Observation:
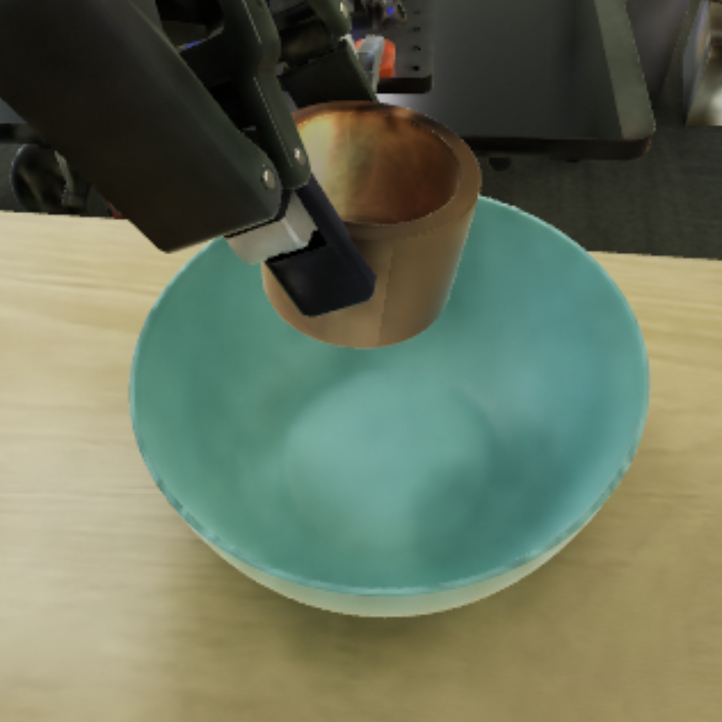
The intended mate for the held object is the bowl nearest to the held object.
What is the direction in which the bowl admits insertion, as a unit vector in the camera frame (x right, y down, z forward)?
[0.00, 0.59, 0.81]
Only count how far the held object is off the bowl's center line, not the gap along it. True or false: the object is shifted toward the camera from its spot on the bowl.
False
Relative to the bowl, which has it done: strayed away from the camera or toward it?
away
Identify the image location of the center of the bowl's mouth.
[390, 349]
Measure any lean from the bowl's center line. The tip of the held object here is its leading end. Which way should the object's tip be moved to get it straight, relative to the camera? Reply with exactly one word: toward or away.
away
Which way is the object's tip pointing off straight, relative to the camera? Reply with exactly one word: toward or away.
toward
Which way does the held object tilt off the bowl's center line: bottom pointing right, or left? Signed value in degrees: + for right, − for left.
-6
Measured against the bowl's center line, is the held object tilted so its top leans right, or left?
Right
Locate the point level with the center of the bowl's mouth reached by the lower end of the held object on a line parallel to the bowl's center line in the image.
[359, 329]
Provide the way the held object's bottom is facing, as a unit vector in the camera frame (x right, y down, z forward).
[-0.10, 0.62, 0.78]
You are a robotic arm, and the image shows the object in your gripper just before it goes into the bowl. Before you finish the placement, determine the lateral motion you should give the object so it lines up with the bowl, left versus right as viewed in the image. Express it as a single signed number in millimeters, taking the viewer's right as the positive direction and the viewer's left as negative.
+10.5 mm
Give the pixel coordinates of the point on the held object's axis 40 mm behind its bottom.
[366, 176]
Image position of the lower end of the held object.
[357, 283]
